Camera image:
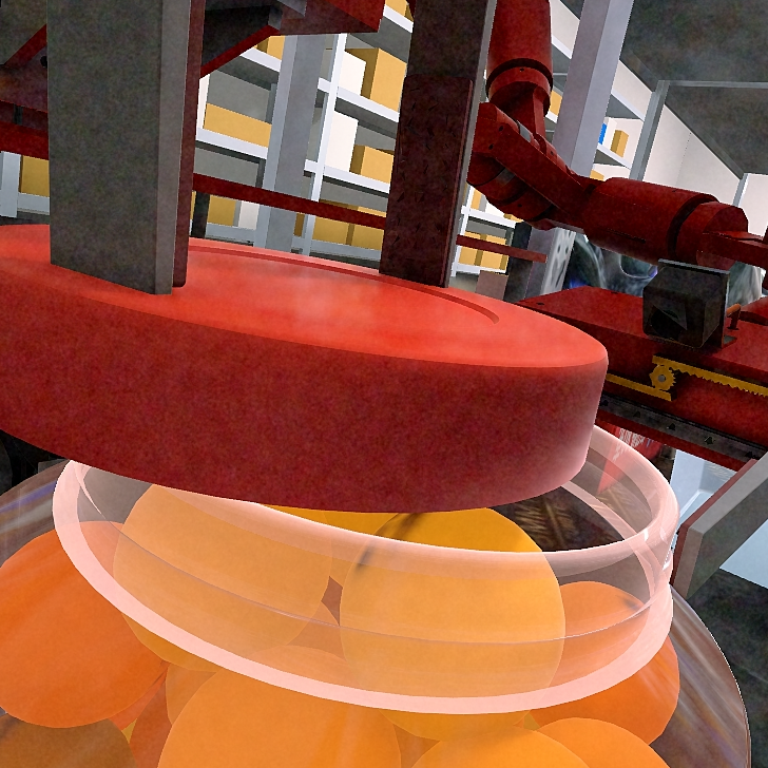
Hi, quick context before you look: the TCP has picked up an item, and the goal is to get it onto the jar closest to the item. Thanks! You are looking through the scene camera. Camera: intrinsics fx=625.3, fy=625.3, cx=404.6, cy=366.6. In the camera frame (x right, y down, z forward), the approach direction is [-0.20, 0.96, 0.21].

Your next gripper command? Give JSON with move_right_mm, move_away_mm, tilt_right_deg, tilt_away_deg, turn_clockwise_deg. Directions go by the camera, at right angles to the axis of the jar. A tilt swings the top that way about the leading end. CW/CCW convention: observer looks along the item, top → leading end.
{"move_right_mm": 22.3, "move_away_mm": -1.3, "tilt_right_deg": 1, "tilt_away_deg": 1, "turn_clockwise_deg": 0}
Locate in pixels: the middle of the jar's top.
(393, 412)
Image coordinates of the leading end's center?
(298, 374)
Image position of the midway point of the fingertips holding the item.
(313, 279)
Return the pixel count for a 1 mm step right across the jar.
4.5
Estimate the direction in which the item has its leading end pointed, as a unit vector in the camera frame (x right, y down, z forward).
[-0.19, 0.96, 0.22]
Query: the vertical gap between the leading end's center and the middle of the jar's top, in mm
4.4 mm
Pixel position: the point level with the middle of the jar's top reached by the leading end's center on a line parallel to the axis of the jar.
(294, 392)
